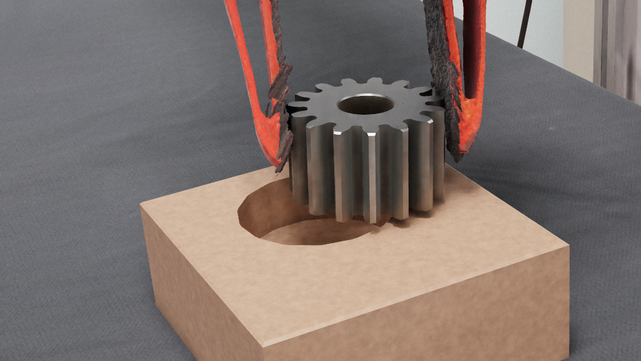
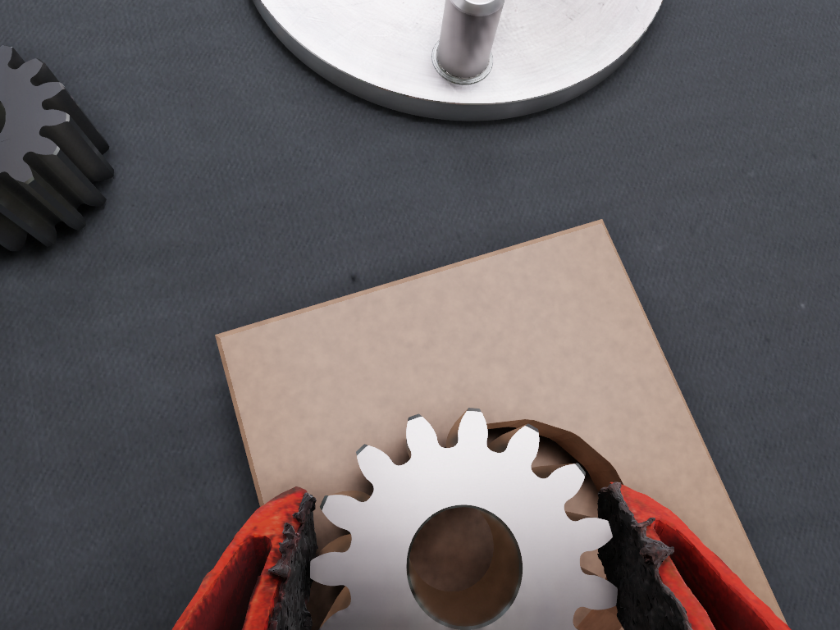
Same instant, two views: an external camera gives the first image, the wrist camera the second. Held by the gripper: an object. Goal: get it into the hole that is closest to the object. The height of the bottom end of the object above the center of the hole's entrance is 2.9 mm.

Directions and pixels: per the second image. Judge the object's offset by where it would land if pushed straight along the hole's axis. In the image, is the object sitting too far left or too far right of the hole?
Left
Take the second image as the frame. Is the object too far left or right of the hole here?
left
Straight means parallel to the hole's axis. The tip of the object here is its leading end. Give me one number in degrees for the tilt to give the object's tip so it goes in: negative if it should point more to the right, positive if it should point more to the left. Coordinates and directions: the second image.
+3°
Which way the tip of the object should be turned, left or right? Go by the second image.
It should be turned to the left.
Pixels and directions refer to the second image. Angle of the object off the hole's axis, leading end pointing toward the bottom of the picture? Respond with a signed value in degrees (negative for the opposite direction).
-1
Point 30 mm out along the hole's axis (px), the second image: [580, 561]
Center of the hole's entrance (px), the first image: [317, 206]
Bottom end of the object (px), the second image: [450, 544]
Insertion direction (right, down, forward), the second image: [-0.08, 0.28, 0.96]
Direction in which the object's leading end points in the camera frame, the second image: [-0.02, 0.26, 0.96]
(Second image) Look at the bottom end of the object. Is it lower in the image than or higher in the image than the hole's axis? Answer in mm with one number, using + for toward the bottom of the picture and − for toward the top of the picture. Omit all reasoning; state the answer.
0.2
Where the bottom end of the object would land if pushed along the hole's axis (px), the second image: [448, 543]
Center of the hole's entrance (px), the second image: [525, 541]
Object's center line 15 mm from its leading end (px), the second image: [458, 555]
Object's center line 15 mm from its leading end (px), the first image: [366, 139]
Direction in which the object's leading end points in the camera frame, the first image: [0.03, 0.91, 0.41]
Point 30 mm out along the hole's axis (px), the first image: [308, 105]
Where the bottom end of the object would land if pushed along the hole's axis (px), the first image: [368, 199]
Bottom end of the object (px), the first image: [367, 190]
